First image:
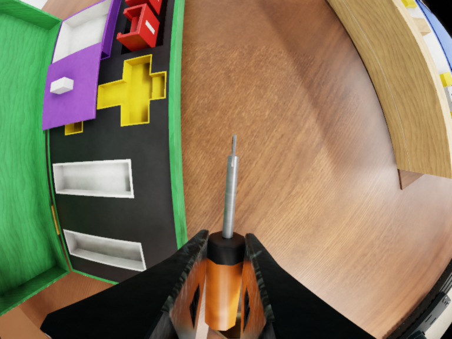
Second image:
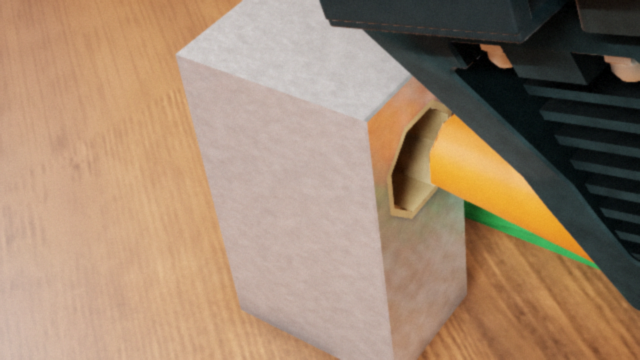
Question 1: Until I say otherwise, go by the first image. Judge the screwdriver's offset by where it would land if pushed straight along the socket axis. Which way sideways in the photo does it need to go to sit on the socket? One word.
right
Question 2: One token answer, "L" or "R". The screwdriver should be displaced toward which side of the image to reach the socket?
R
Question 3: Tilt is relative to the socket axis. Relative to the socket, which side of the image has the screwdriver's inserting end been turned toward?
Left
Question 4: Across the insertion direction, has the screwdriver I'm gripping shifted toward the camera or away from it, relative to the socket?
It has shifted away from the camera.
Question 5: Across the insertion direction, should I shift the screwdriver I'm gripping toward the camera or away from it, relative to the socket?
I should shift it toward the camera.
